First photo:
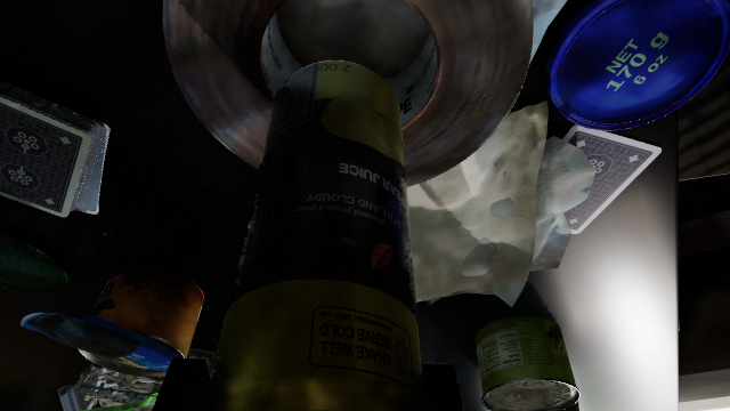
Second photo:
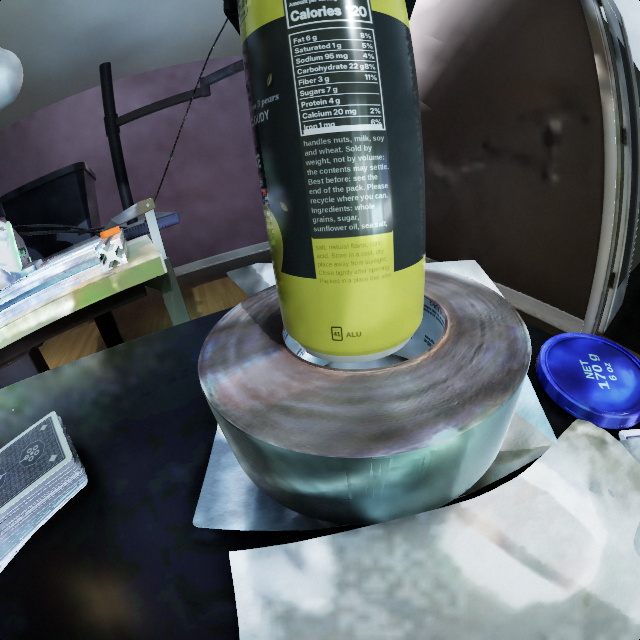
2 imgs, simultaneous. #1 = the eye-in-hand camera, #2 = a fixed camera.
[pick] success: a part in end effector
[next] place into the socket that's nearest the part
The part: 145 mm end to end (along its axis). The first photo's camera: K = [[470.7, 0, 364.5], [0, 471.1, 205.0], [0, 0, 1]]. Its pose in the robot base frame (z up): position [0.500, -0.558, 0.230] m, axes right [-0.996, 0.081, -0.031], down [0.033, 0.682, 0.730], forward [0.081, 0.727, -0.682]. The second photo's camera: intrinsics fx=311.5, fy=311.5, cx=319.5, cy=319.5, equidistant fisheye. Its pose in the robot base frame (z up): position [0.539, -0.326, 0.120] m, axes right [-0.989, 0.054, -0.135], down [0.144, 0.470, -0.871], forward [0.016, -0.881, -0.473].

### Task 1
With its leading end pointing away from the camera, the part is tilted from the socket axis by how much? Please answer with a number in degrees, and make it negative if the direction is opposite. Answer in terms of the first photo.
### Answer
0
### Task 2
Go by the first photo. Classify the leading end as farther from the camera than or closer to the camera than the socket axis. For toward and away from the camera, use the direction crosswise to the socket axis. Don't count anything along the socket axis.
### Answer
Farther
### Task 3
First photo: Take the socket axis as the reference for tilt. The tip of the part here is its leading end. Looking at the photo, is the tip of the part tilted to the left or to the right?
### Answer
To the left.
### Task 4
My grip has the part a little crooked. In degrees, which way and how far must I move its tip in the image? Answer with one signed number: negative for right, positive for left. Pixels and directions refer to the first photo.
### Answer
-2°
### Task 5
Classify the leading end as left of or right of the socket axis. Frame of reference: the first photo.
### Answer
Left
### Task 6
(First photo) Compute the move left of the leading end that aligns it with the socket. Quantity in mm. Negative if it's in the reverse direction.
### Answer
-2.9
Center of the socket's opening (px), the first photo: [348, 70]
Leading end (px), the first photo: [337, 108]
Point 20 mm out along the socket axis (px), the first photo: [345, 96]
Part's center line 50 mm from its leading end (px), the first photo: [332, 187]
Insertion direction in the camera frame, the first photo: [0.03, -0.73, 0.68]
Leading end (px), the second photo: [353, 327]
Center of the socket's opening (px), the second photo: [362, 318]
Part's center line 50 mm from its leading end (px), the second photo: [344, 204]
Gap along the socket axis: 5.1 mm
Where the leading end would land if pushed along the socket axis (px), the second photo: [354, 338]
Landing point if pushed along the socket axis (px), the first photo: [338, 101]
